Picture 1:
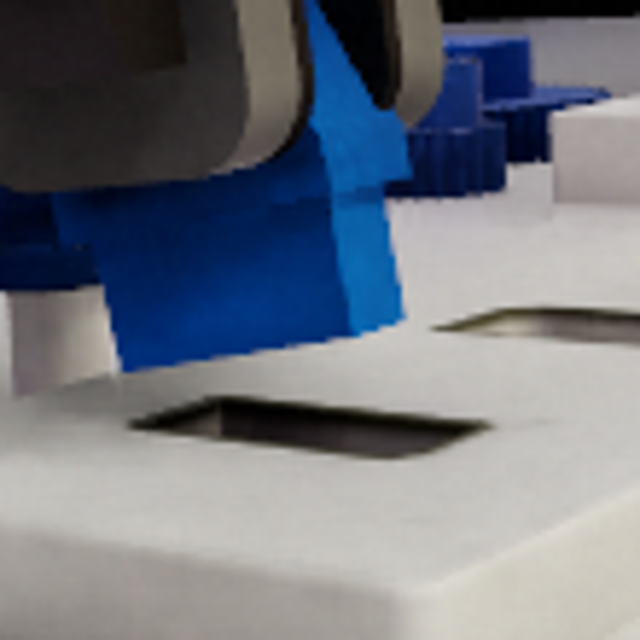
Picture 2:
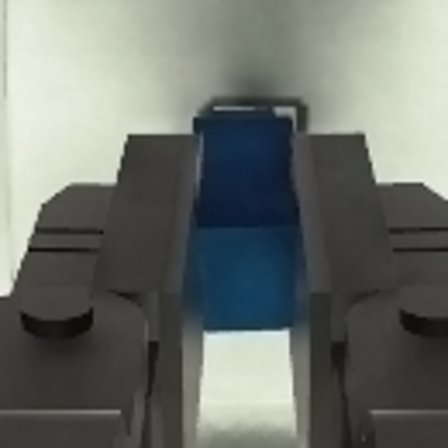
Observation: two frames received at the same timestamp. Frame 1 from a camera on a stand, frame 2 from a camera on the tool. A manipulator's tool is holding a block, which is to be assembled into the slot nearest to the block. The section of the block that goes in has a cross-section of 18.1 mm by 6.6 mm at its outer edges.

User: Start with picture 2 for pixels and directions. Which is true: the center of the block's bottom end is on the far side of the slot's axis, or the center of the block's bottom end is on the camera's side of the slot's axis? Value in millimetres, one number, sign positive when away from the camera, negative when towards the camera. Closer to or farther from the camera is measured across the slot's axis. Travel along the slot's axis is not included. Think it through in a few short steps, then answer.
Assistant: Picture 2: leading end at (249, 193), slot at (252, 196)
Picture 1: leading end at (261, 348), slot at (304, 425)
Let g be the gap along the axis, d the offset away from picture 2's camera, and s the offset to the right in picture 2
s ≈ -0.3 mm
In picture 2 it looks -0.3 mm out along the axis: 0.45 g + 0.89 d = -0.3
In picture 1 it looks 5.0 mm out along the axis: 0.98 g - 0.12 d + 0.18 s = 5.0
Solving: g = 4.8 mm, d = -2.8 mm
Answer: -2.8
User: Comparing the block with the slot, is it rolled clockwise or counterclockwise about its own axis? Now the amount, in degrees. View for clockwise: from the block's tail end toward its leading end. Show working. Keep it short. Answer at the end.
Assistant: Across its leading end, its midline runs from (217, 195) to (281, 190)
Matched to the slot, that would run from (217, 192) to (281, 193)
So it's rolled about 6° counterclockwise
Answer: Counterclockwise, 6 degrees
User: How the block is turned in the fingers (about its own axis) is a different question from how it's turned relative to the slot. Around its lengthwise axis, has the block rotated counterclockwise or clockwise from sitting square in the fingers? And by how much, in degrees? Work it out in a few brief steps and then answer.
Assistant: Across its leading end, its midline runs from (217, 195) to (281, 190)
Square in the fingers, that would run from (217, 193) to (281, 193)
So it's rolled about 4° counterclockwise
Answer: Counterclockwise, 4 degrees
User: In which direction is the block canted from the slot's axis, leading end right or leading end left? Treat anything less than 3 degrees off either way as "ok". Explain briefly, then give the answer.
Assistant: Leading end at (249, 193)
20 mm back along its center line: (251, 256)
If it were straight, that would be at (251, 292)
The difference has a component of 1.3 px right
At about 11.16 px/mm, that's 1.3 / 11.16 = 0.1 mm
Its tail end leans asin(0.1 / 20) = 0° that way
Answer: ok
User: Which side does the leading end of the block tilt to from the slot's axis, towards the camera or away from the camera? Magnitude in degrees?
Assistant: Away, 10 degrees
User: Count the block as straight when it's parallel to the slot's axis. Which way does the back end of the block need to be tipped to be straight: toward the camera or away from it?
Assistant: The back end needs to be tipped away from the camera.
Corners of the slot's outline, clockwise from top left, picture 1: (137, 424), (220, 398), (478, 425), (401, 455)
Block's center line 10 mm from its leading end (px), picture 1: (229, 192)
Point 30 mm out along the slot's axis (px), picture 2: (256, 347)
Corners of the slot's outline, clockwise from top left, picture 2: (212, 106), (297, 107), (290, 281), (210, 280)
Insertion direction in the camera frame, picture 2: [0.01, -0.28, 0.96]
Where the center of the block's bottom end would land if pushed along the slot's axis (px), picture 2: (248, 172)
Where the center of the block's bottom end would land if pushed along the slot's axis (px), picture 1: (265, 423)
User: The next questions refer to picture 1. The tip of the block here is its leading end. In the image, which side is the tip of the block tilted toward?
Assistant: Right
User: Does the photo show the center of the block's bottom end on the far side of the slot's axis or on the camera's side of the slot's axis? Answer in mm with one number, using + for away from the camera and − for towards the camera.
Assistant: 1.3
